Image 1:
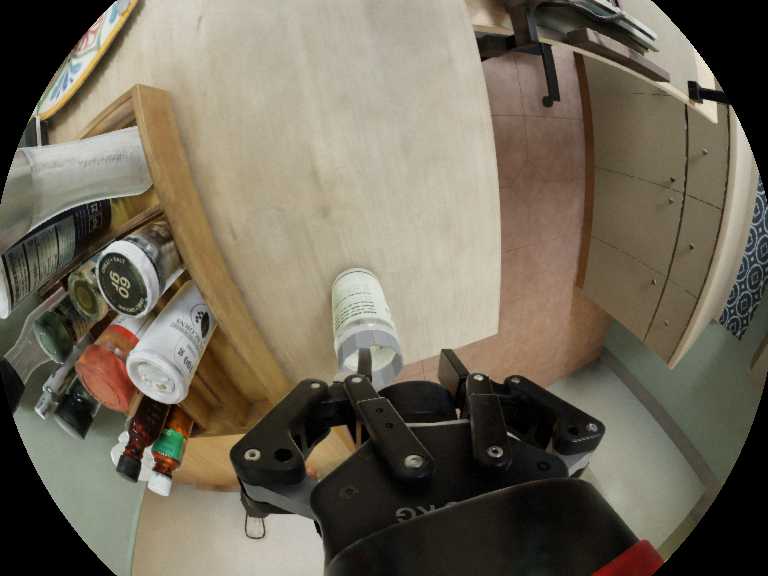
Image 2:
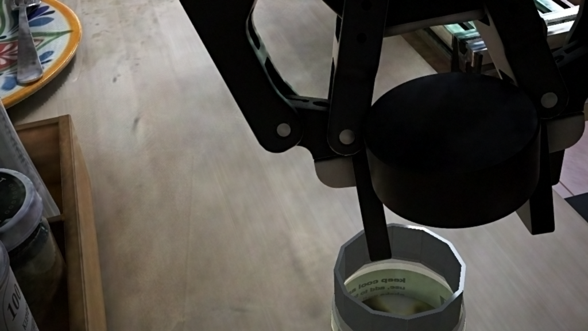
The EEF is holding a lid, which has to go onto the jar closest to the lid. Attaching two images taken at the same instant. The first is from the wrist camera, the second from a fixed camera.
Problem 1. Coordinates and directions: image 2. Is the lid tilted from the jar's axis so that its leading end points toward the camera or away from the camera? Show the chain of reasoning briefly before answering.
If it were straight, the lid would be seen about 52° from end-on
It's seen about 48° from end-on
Its tail end leans 52 - 48 = 4° toward the camera, so its leading end points away from the camera
Answer: Away
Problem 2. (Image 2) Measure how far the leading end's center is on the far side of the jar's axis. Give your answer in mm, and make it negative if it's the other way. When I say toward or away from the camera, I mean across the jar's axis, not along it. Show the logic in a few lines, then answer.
Image 2: leading end at [452, 171], jar at [399, 267]
Image 1: leading end at [409, 407], jar at [372, 368]
Let g be the gap along the axis, d the offset away from image 2's camera, and s the offset to the right in image 2
s ≈ 13.8 mm
In image 2 it looks 29.6 mm out along the axis: 0.69 g + 0.72 d - 0.03 s = 29.6
In image 1 it looks 26.4 mm out along the axis: 0.73 g - 0.62 d + 0.29 s = 26.4
Solving: g = 36.4 mm, d = 6.8 mm
Answer: 6.8
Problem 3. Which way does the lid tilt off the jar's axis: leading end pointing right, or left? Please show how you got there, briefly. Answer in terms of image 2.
Leading end at [452, 171]
20 mm back along its center line: [449, 118]
If it were straight, that would be at [459, 115]
The difference has a component of 9.4 px left
At about 3.65 px/mm, that's 9.4 / 3.65 = 2.6 mm
Its tail end leans asin(2.6 / 20) = 7° that way, so its leading end points right
Answer: Right
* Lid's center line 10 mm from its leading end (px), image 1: [411, 422]
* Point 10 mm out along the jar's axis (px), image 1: [375, 380]
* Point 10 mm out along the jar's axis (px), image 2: [401, 245]
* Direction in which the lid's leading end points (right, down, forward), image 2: [0.20, 0.75, 0.63]
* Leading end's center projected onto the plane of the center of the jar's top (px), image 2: [443, 257]
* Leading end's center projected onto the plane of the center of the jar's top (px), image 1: [395, 363]
